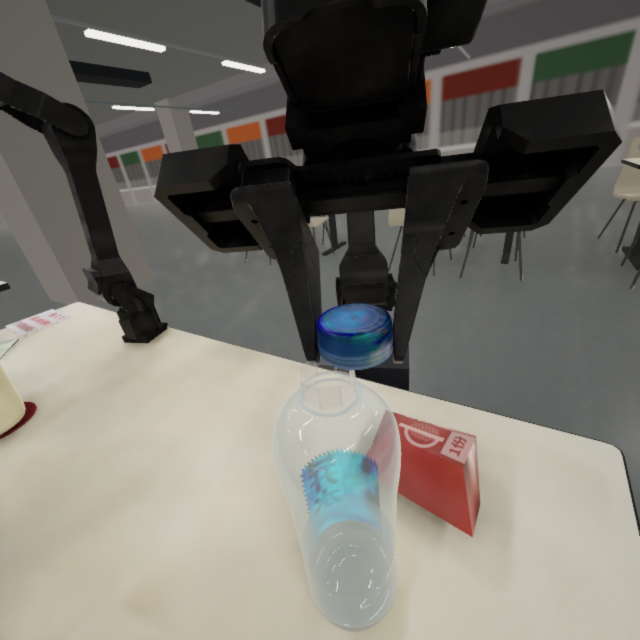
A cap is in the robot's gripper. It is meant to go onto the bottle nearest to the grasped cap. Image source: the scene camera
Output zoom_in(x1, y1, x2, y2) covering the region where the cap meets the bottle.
zoom_in(260, 200, 490, 430)
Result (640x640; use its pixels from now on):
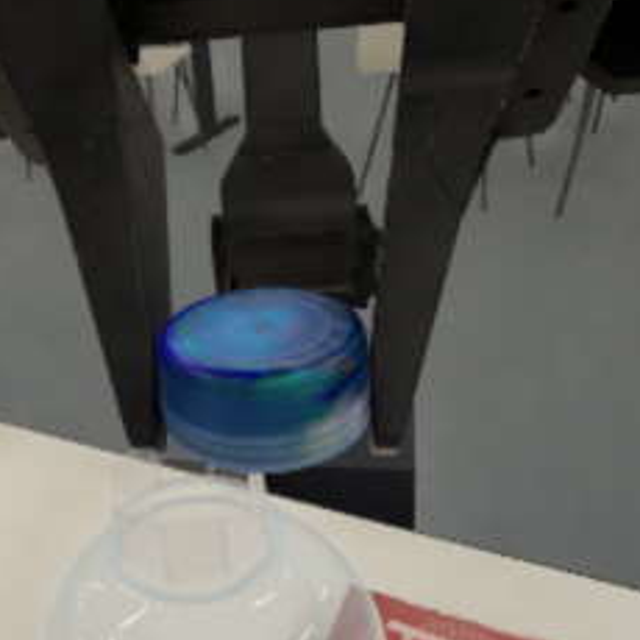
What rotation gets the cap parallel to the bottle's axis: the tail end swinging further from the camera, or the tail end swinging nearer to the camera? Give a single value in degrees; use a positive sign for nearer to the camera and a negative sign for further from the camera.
0
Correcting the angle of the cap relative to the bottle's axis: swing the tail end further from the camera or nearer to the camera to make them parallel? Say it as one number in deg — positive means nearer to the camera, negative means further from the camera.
0
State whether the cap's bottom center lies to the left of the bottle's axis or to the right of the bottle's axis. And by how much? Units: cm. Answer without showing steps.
Right, 1.44 cm
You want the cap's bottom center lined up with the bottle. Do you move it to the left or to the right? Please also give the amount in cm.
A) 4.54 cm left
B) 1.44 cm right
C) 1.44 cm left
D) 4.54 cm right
C
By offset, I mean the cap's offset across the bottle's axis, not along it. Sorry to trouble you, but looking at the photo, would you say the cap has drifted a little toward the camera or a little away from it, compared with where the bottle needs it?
toward
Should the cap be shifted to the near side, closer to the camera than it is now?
No
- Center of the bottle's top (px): (183, 474)
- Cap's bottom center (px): (265, 413)
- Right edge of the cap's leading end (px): (368, 403)
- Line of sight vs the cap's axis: 57°
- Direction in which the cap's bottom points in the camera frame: [0.12, 0.89, 0.45]
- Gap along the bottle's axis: 1.23 cm
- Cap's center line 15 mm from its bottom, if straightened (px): (260, 330)
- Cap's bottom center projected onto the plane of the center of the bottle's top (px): (270, 475)
